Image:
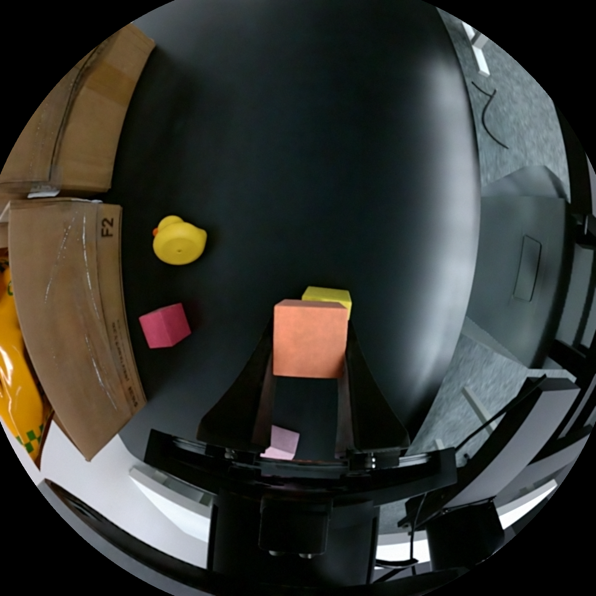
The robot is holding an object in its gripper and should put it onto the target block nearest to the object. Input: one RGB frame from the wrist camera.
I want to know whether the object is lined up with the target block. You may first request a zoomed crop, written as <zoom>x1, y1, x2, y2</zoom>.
<zoom>270, 250, 410, 390</zoom>
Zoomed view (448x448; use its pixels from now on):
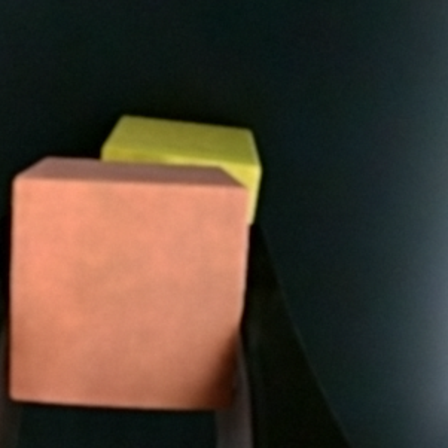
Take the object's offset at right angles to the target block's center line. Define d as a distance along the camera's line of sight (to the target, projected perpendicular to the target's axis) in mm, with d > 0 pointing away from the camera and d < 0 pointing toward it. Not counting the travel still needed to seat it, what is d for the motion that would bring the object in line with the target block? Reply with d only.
1.2
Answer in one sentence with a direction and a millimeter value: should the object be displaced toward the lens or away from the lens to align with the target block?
It should be displaced 1.2 mm away from the lens.
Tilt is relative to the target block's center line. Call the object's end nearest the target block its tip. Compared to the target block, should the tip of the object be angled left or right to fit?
Right.
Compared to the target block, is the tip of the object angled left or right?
Left.
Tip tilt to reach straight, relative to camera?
11° toward the camera.
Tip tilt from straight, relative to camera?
11° away from the camera.
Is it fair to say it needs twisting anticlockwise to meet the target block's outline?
No
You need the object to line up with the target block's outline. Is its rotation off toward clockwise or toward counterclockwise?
It's off toward counterclockwise.
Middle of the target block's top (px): (171, 230)
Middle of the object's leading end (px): (129, 250)
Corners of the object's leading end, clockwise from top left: (43, 157), (223, 165), (211, 338), (39, 330)
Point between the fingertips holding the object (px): (128, 247)
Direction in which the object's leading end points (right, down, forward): [0.06, -0.08, 1.00]
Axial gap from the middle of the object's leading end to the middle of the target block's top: 19.1 mm
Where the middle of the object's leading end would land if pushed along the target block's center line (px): (139, 218)
